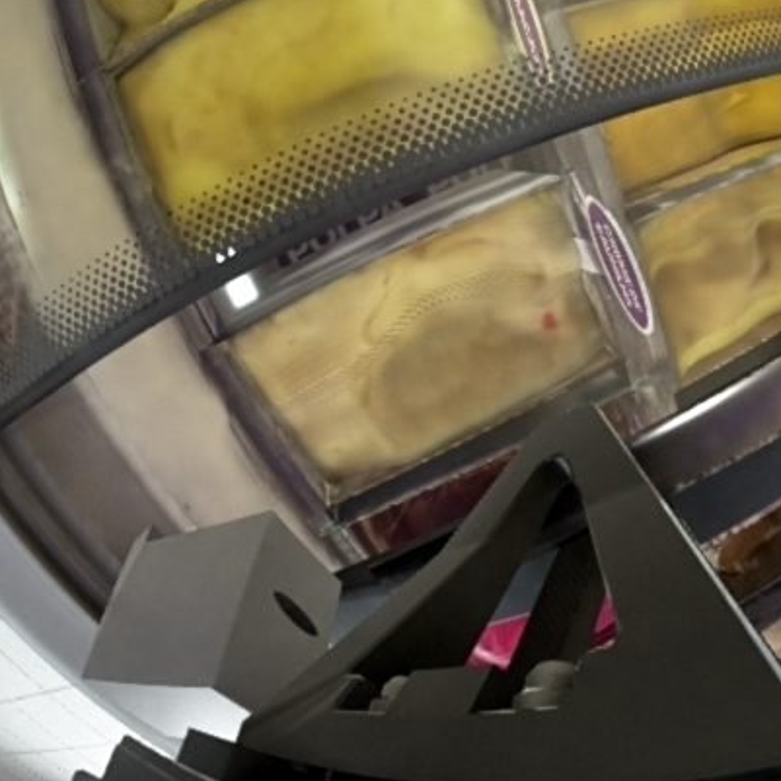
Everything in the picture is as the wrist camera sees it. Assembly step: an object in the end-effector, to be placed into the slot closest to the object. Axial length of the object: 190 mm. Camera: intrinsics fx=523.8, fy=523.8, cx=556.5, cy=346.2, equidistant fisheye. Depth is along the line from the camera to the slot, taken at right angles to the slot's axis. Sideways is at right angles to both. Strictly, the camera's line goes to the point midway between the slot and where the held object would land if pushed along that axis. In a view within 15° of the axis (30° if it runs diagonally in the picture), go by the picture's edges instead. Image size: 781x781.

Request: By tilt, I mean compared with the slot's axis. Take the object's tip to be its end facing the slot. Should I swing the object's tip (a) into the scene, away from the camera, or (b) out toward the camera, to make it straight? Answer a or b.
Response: b
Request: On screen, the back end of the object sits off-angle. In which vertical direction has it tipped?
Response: Up
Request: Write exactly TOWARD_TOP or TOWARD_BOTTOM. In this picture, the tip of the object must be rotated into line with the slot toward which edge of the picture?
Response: TOWARD_TOP
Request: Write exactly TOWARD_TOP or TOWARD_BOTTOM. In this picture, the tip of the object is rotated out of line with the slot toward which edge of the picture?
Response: TOWARD_BOTTOM
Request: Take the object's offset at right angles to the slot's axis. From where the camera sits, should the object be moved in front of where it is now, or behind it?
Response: in front
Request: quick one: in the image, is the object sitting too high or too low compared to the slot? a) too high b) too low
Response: a
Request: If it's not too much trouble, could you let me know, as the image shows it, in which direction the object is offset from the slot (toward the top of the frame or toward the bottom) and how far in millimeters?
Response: Toward the top of the frame, 2.8 mm
